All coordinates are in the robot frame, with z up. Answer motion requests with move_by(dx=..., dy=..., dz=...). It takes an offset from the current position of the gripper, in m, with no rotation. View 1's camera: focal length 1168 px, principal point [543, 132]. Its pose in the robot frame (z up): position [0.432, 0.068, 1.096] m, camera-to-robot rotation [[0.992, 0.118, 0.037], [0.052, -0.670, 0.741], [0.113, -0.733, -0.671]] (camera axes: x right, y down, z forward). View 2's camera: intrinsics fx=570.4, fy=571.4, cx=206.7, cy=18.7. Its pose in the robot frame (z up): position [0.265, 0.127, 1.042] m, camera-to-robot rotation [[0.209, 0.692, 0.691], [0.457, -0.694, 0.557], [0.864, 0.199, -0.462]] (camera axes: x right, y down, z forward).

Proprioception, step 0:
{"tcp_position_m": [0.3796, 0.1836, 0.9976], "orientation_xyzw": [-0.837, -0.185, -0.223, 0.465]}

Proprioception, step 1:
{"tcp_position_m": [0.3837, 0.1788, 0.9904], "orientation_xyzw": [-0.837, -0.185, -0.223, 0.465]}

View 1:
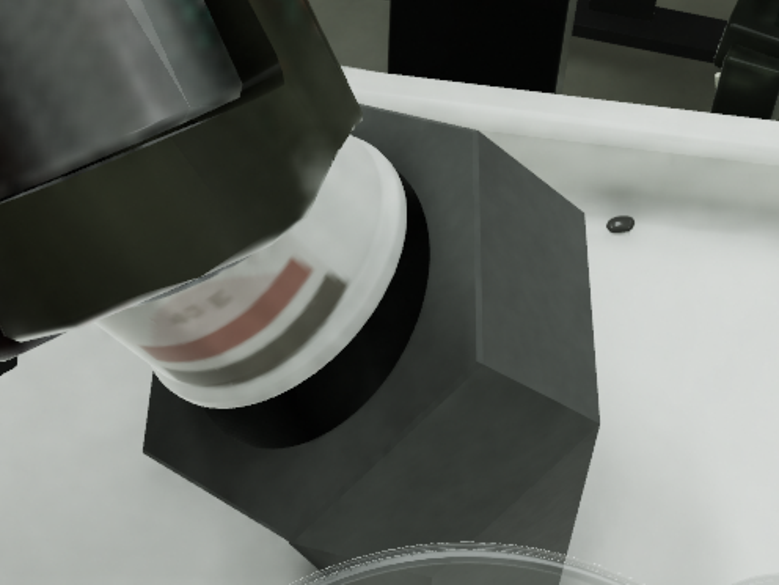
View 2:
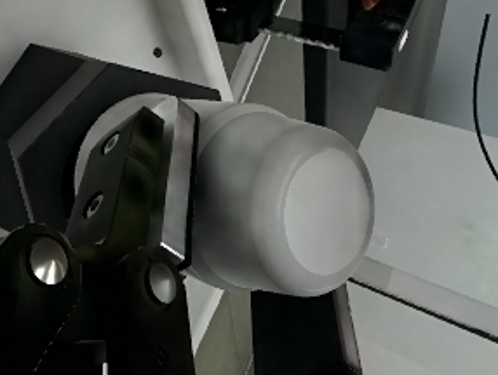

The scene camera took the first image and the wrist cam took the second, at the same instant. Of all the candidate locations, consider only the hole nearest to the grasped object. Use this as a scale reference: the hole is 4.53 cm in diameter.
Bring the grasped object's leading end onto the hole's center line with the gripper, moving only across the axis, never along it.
move_by(dx=0.0014, dy=-0.0028, dz=0.0000)
